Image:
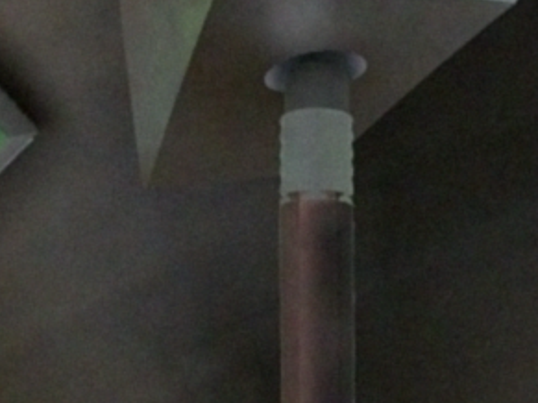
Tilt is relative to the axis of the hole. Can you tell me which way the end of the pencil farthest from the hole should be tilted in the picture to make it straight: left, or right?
Right
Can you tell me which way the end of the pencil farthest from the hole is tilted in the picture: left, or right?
Left
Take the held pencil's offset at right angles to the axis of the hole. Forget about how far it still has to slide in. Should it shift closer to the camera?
No
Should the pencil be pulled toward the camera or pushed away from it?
pushed
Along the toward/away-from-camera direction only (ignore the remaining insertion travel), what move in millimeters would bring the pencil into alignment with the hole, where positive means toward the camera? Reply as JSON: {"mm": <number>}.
{"mm": -2}
